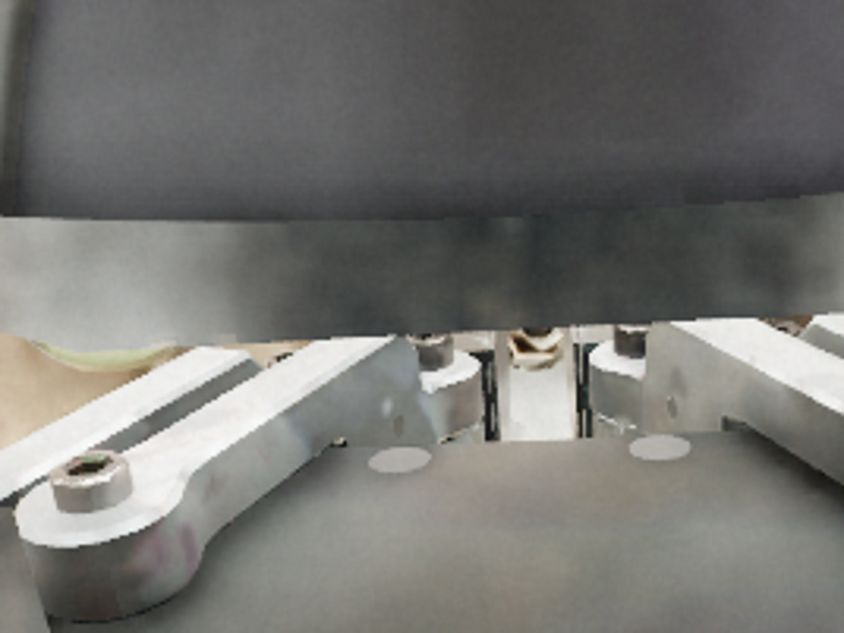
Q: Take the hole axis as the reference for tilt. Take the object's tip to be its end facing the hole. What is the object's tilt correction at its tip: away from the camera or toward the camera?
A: The tip needs 16° toward the camera.
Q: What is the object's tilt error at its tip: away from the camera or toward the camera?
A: The tip is off by 16° away from the camera.
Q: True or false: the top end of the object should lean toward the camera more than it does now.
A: False
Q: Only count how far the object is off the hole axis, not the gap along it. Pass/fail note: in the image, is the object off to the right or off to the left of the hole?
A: Off to the left
